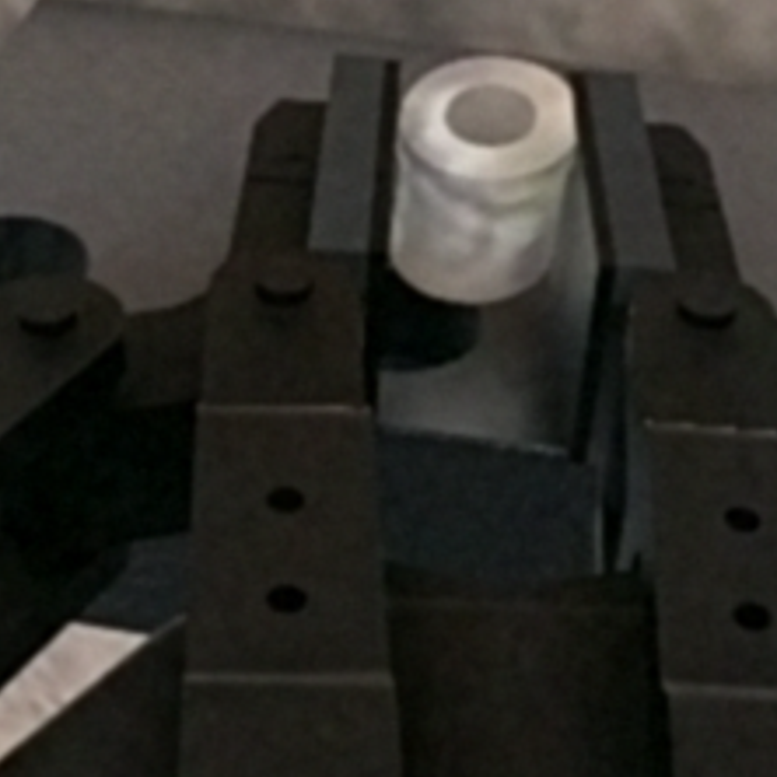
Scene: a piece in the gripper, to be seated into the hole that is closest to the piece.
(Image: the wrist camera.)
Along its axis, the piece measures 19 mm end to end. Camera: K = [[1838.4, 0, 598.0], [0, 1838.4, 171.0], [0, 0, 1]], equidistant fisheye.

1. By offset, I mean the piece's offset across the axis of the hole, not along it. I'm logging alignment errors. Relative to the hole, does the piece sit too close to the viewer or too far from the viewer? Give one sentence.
It sits too far from the viewer.
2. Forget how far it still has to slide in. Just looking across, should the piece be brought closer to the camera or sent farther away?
closer
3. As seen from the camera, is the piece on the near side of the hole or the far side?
far
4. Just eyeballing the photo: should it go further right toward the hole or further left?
It should go further left.
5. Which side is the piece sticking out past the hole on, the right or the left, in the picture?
right
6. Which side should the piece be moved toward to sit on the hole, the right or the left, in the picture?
left
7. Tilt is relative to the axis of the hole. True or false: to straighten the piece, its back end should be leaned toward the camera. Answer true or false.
false
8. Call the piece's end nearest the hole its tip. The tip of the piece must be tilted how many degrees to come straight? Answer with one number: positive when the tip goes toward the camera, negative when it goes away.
+11°
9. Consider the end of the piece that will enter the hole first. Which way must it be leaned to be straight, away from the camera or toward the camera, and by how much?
Toward the camera, 11°
